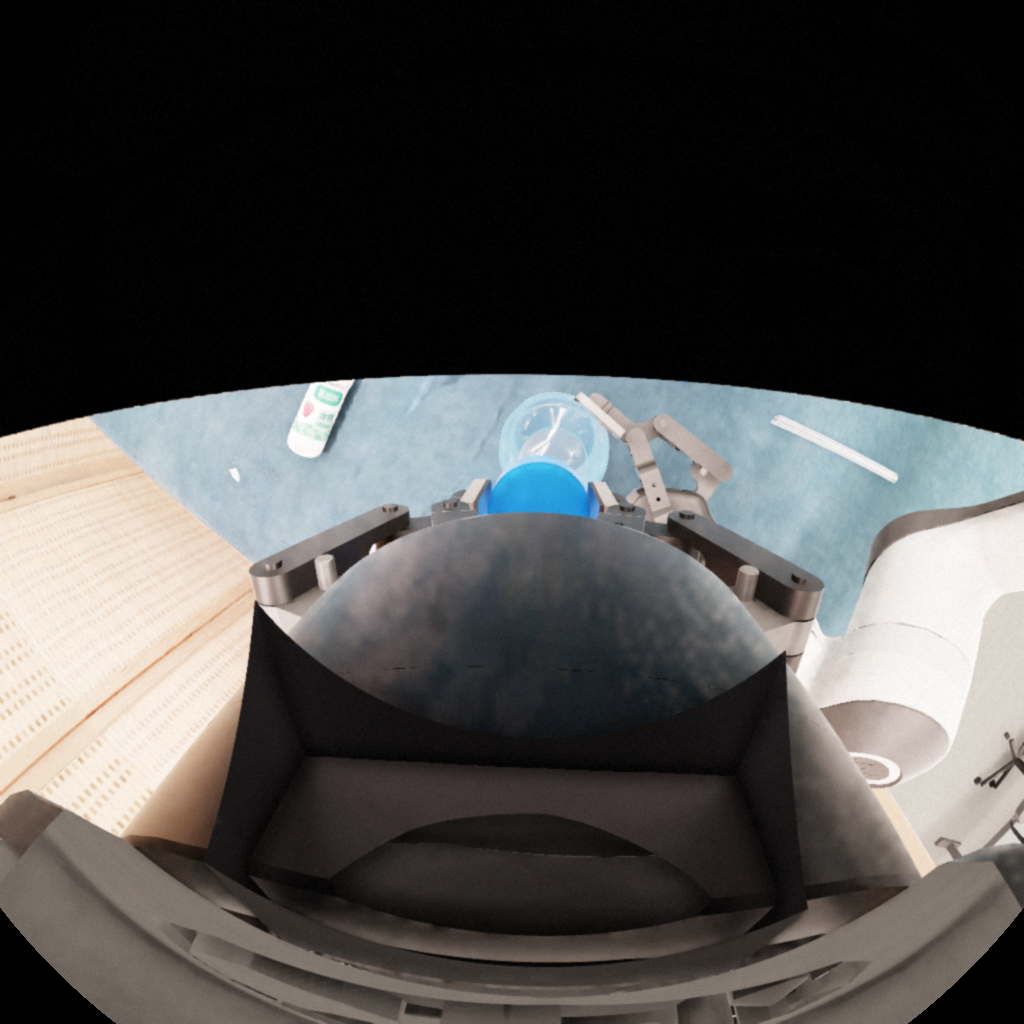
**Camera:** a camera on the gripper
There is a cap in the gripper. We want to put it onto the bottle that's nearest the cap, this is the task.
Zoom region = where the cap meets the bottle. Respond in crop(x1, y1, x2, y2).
crop(430, 410, 620, 600)
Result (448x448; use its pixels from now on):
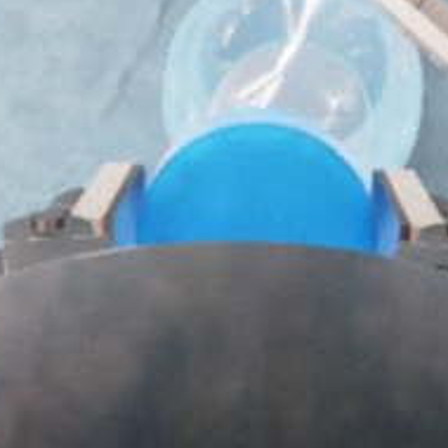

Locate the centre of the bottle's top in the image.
[290, 129]

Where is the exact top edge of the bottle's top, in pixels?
[291, 45]

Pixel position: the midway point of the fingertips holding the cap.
[257, 231]

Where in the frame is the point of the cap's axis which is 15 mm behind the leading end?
[257, 238]

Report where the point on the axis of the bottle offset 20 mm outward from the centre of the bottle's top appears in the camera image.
[289, 146]

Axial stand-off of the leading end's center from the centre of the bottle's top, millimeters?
Unclear when looking along the axis: probably 15 to 38 mm. A side view would help.

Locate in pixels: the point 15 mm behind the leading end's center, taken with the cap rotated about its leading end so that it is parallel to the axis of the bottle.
[254, 238]

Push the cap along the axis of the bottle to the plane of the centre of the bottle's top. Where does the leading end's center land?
[262, 190]

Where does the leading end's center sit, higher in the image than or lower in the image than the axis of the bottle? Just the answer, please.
lower

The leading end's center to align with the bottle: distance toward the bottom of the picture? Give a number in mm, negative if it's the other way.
-12.5
